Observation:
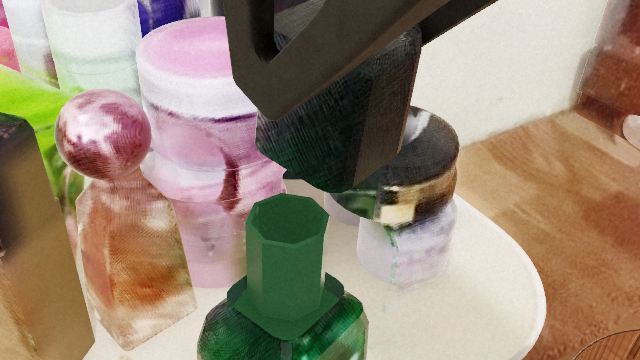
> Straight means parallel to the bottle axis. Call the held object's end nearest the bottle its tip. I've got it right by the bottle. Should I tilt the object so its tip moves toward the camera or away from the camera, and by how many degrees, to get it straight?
Tip toward the camera, 3°
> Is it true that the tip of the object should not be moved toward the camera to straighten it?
No
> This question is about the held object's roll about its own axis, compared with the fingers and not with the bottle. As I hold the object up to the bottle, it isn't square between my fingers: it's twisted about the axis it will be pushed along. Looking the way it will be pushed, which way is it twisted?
Counterclockwise
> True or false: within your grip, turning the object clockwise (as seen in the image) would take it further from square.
False
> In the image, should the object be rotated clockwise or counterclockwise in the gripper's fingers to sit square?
clockwise
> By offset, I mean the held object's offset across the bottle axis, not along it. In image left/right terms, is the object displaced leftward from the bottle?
No
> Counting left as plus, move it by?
10 mm
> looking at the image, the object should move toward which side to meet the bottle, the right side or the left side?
the left side
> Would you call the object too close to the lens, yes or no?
Yes
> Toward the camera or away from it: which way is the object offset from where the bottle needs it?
Toward
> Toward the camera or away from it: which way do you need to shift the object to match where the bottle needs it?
Away
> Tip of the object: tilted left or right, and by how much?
Left by 3°
